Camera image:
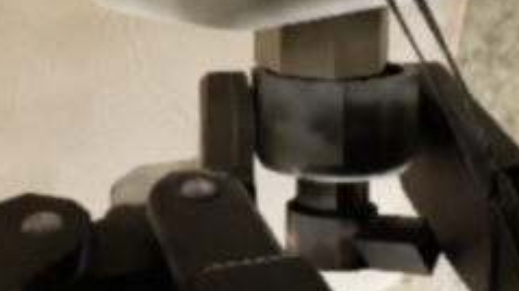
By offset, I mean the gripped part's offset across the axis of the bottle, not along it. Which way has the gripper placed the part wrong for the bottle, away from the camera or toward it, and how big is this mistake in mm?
Away from the camera, 5.5 mm.
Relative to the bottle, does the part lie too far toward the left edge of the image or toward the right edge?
It lies too far toward the right edge.
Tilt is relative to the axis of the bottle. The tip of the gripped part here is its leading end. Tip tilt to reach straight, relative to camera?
5° toward the camera.
